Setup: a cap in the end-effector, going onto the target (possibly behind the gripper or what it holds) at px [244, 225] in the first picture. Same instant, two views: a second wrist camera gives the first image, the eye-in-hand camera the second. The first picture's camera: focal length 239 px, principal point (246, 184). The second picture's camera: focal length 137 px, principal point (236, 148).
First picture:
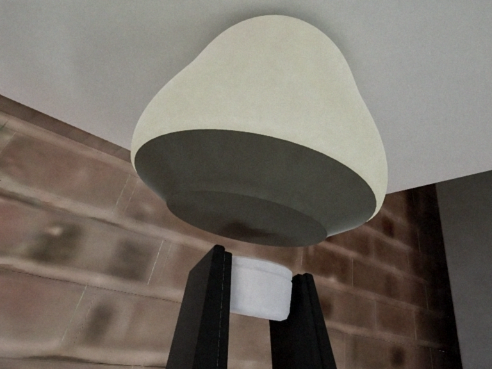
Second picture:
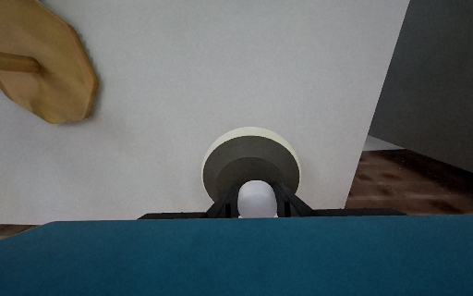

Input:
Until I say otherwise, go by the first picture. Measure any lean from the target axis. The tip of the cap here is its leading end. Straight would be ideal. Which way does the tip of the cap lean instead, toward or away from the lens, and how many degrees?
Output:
Away from the lens, 4°
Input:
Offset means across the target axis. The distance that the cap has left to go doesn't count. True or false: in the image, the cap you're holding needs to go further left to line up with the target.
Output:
True
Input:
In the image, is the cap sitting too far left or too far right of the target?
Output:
Right
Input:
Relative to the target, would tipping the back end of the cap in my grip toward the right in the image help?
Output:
No
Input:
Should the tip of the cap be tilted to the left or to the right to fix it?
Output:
The tip should be tilted to the right.
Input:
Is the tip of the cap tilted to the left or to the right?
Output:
The tip is tilted to the left.
